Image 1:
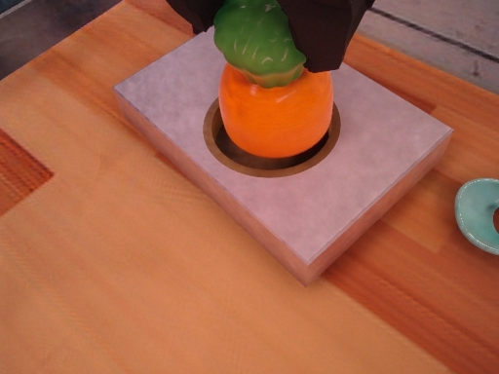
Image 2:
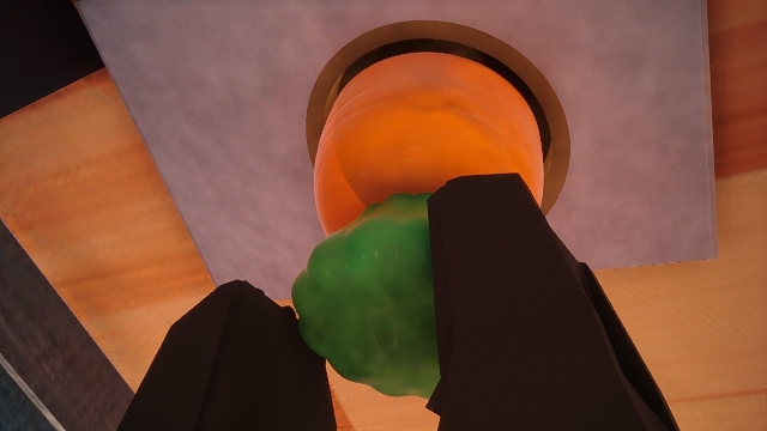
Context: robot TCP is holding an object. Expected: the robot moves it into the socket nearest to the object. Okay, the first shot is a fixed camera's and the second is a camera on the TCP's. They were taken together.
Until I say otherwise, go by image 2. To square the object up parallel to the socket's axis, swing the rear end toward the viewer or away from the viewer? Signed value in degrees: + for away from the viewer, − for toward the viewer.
-3.6
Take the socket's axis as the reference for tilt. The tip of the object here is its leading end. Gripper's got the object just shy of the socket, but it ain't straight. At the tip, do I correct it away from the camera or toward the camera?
Away
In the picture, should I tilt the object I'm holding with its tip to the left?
No
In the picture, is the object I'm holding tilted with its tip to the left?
Yes
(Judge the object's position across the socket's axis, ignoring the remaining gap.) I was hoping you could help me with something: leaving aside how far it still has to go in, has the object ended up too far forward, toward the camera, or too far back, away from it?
forward
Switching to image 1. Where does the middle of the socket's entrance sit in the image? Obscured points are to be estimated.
(270, 121)
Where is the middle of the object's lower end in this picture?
(276, 112)
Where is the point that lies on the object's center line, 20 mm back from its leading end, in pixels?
(273, 72)
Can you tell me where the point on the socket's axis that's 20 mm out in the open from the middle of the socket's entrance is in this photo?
(268, 77)
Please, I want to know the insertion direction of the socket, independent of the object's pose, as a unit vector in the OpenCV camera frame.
[0.07, 0.56, 0.83]
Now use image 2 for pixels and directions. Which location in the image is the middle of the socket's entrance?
(430, 152)
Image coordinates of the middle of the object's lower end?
(430, 149)
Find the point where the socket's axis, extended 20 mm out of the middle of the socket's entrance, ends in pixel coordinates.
(411, 211)
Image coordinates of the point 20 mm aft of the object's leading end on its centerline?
(420, 220)
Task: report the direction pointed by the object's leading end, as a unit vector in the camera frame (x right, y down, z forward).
[0.13, -0.61, 0.78]
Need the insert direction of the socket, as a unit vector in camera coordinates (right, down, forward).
[0.21, -0.54, 0.82]
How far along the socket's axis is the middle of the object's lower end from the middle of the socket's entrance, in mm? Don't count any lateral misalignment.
3.3 mm
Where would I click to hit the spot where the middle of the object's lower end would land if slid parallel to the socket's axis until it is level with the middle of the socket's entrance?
(433, 141)
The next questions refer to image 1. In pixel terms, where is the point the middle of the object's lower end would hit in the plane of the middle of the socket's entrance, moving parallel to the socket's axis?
(277, 119)
